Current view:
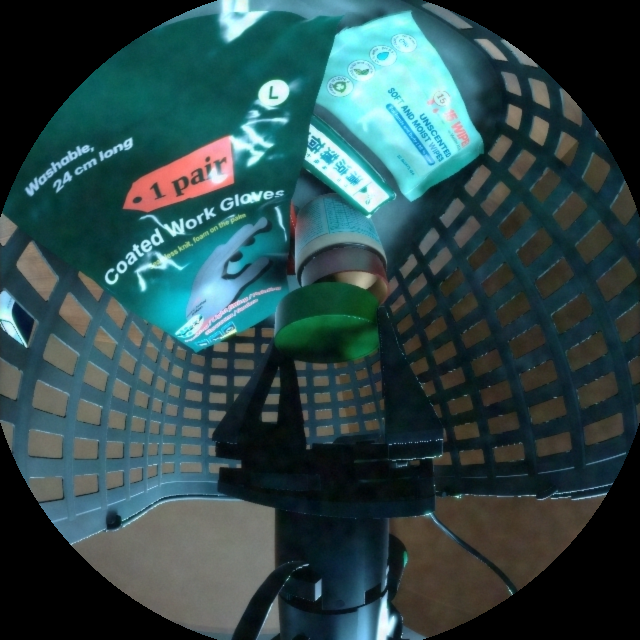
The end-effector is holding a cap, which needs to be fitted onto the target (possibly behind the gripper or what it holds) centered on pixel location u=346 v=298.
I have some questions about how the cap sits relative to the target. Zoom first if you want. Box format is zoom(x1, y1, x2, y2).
zoom(220, 180, 430, 390)
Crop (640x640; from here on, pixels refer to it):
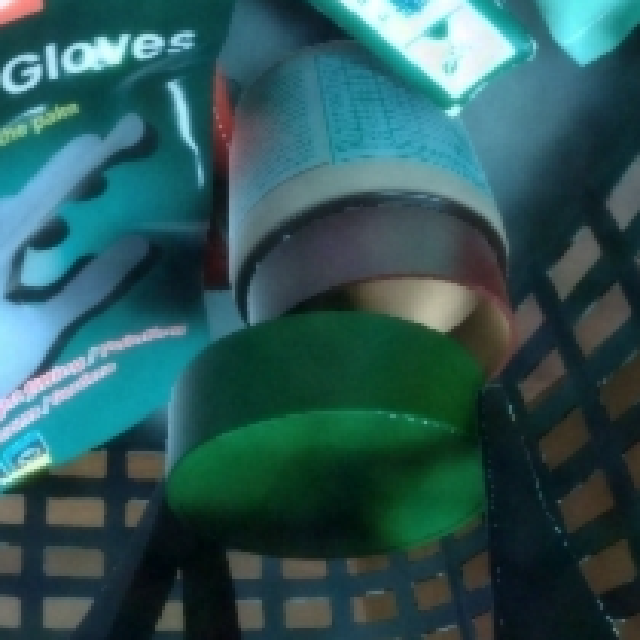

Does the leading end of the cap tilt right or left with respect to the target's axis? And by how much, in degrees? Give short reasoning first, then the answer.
Leading end at (329, 414)
20 mm back along its center line: (333, 500)
If it were straight, that would be at (339, 501)
The difference has a component of 5.1 px left
At about 5.05 px/mm, that's 5.1 / 5.05 = 1.0 mm
Its rear end leans asin(1.0 / 20) = 3° that way, so its leading end points right
=> right, 3°

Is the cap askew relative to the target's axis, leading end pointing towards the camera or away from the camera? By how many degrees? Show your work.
Leading end at (329, 414)
20 mm back along its center line: (333, 500)
If it were straight, that would be at (339, 501)
The difference has a component of 2.4 px towards the camera
At about 1.87 px/mm, that's 2.4 / 1.87 = 1.3 mm
Its rear end leans asin(1.3 / 20) = 4° that way, so its leading end points away from the camera
=> away, 4°

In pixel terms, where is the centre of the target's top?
(386, 360)

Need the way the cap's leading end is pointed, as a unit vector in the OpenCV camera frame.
[-0.03, -0.86, 0.52]

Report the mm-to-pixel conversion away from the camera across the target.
2.4

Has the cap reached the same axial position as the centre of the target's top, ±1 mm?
no

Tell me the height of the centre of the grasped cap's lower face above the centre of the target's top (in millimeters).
11.6 mm

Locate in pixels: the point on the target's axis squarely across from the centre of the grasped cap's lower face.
(394, 406)

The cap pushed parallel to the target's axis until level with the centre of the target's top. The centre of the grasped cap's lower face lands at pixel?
(323, 368)
